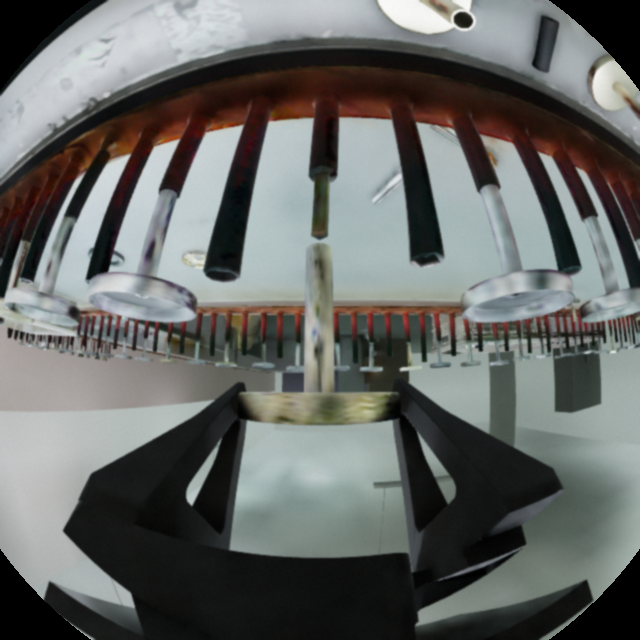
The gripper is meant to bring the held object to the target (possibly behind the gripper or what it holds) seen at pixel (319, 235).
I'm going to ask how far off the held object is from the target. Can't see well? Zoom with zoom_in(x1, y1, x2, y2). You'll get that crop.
zoom_in(260, 220, 360, 320)
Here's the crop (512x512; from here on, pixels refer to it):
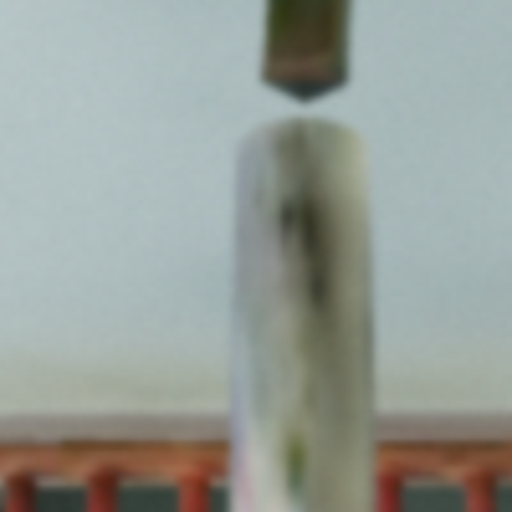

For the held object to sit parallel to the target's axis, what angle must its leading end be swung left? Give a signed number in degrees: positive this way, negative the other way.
-1

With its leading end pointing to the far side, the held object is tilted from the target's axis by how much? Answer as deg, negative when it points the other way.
4

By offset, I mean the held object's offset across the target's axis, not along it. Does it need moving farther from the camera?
No.

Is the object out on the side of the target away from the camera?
Yes
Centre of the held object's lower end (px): [302, 153]
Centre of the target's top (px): [305, 81]
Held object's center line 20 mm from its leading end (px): [302, 348]
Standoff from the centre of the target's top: 0.0062 m
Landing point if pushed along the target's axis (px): [303, 96]
